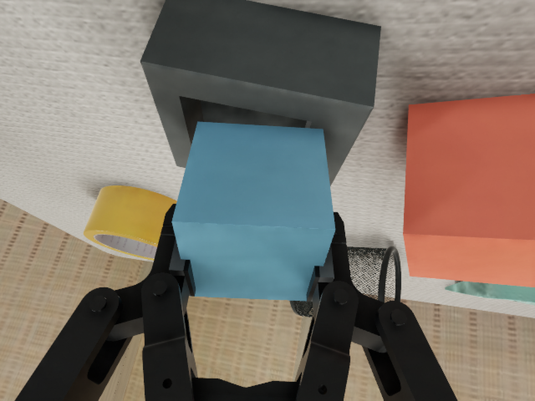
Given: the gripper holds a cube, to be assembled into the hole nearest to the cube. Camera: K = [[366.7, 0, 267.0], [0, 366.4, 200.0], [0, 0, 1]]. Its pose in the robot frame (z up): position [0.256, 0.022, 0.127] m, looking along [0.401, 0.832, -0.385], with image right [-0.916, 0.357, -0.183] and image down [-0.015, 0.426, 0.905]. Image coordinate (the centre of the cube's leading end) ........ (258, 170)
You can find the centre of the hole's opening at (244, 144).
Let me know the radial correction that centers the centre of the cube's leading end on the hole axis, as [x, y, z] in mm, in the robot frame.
[8.2, -3.1, 0.0]
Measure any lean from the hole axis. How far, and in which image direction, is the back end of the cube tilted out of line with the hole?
6° to the right
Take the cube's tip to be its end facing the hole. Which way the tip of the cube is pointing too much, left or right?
It points too much to the left.
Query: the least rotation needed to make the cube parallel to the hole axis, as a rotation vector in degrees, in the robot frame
[-13, 15, 0]
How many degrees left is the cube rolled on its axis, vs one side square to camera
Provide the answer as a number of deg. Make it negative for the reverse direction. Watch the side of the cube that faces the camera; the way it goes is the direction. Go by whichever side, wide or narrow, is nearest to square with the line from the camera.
0
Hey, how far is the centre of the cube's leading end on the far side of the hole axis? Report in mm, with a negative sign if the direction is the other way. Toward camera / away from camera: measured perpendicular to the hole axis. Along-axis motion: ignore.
-1.5
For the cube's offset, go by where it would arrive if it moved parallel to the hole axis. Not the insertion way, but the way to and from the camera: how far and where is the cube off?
1.5 mm too close to the camera
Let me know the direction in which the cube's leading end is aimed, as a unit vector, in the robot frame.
[0.25, 0.23, -0.94]
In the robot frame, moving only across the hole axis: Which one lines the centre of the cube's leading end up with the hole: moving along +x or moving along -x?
+x
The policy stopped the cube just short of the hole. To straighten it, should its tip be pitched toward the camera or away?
Its tip should be pitched toward the camera.
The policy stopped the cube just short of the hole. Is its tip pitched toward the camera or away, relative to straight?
Its tip is pitched away from the camera.
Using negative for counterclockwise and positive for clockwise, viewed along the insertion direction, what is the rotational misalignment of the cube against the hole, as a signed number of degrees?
-3°
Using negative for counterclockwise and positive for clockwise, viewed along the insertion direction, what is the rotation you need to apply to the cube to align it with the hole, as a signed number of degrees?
+3°
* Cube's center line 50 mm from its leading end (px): (252, 268)
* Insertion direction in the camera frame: [0.18, -0.90, 0.38]
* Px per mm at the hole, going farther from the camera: 1.1
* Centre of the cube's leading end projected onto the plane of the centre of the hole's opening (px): (263, 147)
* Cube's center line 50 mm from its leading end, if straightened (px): (233, 280)
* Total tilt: 20°
